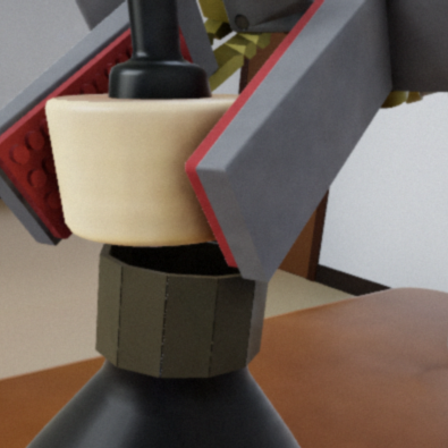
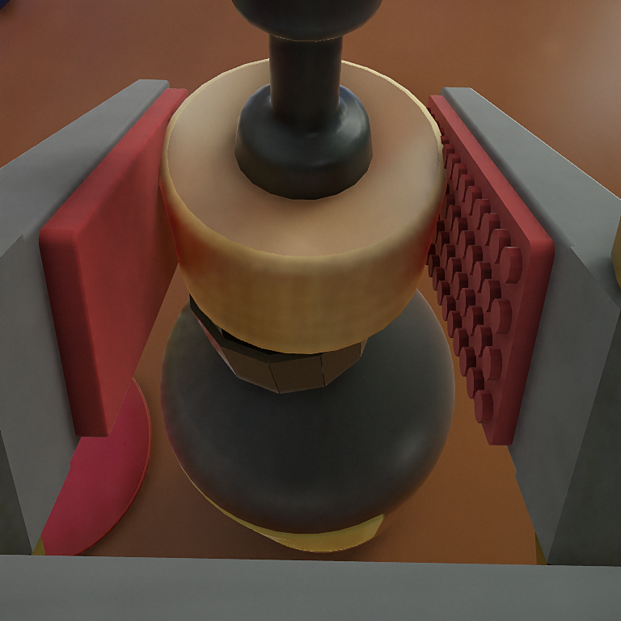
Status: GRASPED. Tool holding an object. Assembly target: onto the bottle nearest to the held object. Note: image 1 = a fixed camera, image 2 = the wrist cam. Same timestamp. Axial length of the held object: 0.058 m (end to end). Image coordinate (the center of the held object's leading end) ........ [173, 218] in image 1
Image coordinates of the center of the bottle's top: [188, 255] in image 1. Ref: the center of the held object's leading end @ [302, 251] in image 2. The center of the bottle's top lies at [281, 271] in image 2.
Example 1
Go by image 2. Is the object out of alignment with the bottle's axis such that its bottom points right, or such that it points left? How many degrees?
6° left
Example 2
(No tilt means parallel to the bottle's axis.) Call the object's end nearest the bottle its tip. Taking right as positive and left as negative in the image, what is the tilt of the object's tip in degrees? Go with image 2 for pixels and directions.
-6°
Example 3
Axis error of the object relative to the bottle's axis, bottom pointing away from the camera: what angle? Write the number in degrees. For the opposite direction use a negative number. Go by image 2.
-9
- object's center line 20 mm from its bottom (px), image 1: [162, 109]
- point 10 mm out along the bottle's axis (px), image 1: [192, 203]
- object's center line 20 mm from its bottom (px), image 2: [303, 159]
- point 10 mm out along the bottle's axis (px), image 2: [274, 242]
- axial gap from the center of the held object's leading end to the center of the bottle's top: 0.65 cm
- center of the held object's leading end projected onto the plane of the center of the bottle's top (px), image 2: [304, 269]
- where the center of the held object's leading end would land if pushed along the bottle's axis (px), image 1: [170, 251]
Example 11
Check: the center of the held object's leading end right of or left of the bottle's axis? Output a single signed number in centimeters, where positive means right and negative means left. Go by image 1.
-0.33
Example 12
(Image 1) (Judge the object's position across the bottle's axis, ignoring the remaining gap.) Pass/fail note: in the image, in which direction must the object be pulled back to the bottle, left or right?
Right
